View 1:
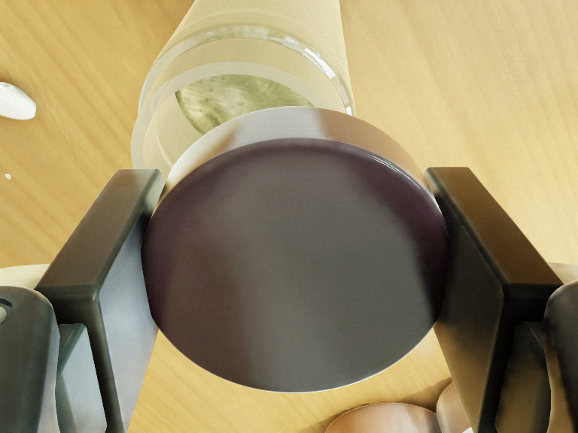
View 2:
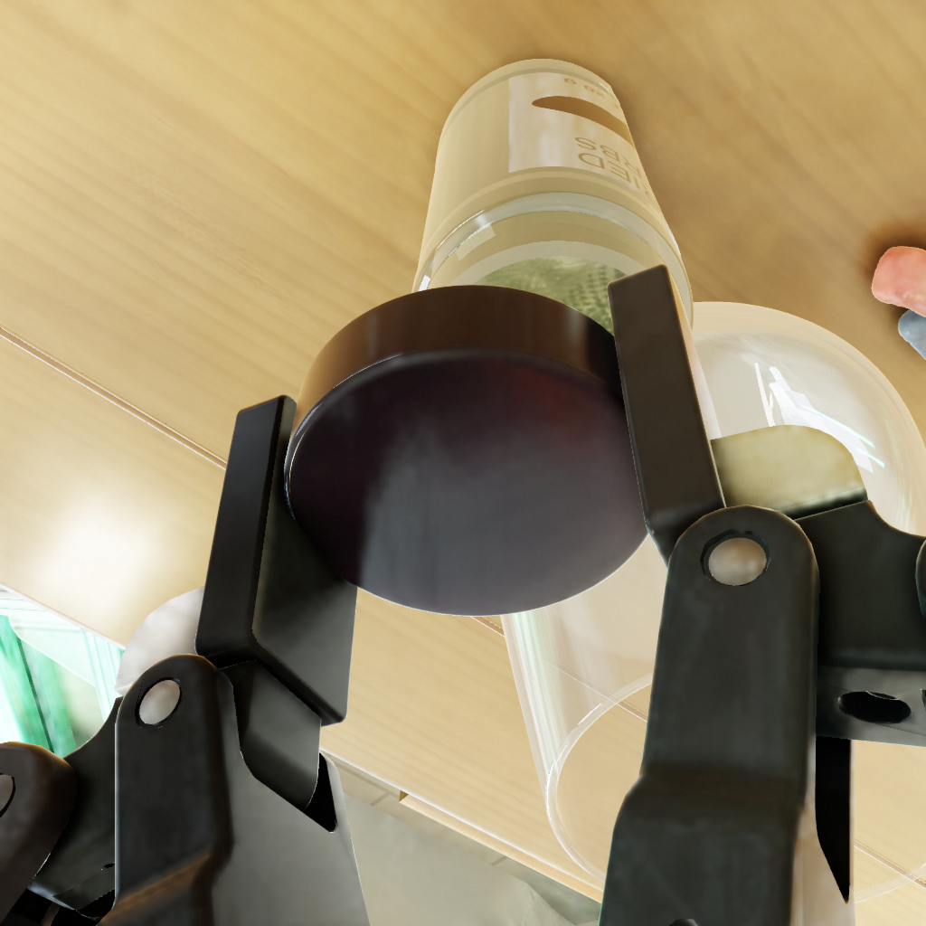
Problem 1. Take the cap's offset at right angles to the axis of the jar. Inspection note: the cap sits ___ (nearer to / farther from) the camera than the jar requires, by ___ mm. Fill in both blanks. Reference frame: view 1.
Farther from, 3.0 mm
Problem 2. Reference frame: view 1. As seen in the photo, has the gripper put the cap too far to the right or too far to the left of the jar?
It has put it too far to the right.
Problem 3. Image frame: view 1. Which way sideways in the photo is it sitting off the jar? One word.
right
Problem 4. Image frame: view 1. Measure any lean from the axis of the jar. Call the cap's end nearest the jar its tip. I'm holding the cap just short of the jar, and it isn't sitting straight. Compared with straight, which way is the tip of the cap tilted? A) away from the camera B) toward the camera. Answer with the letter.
A
